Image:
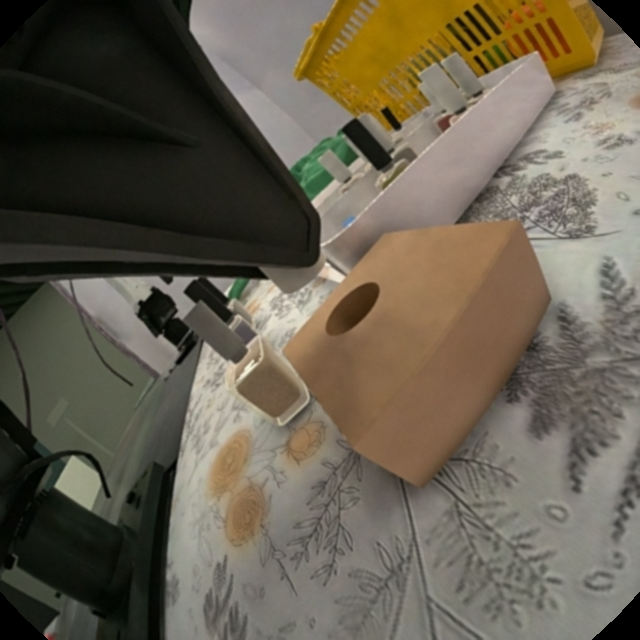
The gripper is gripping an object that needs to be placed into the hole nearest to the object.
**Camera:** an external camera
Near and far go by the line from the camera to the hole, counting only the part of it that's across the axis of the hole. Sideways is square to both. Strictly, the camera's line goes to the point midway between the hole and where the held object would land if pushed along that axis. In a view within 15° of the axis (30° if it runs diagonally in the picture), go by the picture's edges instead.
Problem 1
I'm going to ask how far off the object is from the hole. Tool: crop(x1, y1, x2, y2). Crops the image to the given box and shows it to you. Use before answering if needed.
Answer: crop(250, 240, 430, 420)
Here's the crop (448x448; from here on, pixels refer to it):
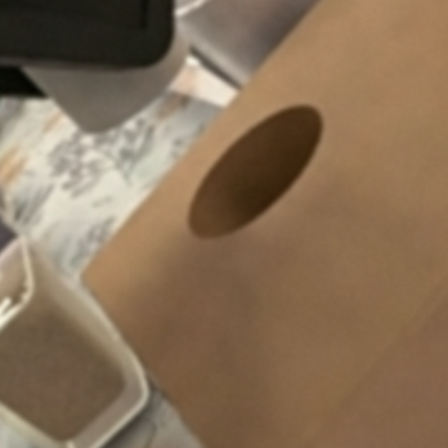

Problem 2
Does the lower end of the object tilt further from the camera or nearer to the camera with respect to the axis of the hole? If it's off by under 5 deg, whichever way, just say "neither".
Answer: Further

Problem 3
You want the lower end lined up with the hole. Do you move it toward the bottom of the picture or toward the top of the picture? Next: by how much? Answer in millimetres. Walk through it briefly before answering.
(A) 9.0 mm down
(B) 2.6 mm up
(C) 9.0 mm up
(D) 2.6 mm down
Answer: Lower end at (133, 85), hole at (252, 169)
Gap along the axis ≈ 17.2 mm
Pushed straight in, it lands at (240, 188)
Its miss has a component of 22.7 px toward the bottom of the picture
Scale that way ≈ 8.72 px/mm
Offset = 22.7 / 8.72 = 2.6 mm
Answer: B

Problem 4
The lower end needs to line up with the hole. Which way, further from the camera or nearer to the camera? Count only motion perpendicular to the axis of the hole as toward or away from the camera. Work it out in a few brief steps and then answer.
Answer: Lower end at (133, 85), hole at (252, 169)
Gap along the axis ≈ 17.2 mm
Pushed straight in, it lands at (240, 188)
Its miss has a component of 4.9 px nearer to the camera
Scale that way ≈ 3.58 px/mm
Offset = 4.9 / 3.58 = 1.4 mm
Answer: Further

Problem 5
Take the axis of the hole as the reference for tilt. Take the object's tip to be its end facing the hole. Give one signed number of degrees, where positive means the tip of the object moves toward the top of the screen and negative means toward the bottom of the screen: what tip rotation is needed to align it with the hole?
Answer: 5

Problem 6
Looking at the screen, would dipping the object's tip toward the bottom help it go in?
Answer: No

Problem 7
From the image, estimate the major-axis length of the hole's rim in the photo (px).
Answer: 175

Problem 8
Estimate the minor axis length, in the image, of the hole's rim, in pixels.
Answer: 72

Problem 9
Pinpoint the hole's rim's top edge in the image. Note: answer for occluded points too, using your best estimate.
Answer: (314, 107)

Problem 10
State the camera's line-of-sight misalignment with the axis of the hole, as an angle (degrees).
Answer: 66

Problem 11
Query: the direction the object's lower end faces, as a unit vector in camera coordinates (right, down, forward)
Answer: [0.59, 0.65, 0.49]
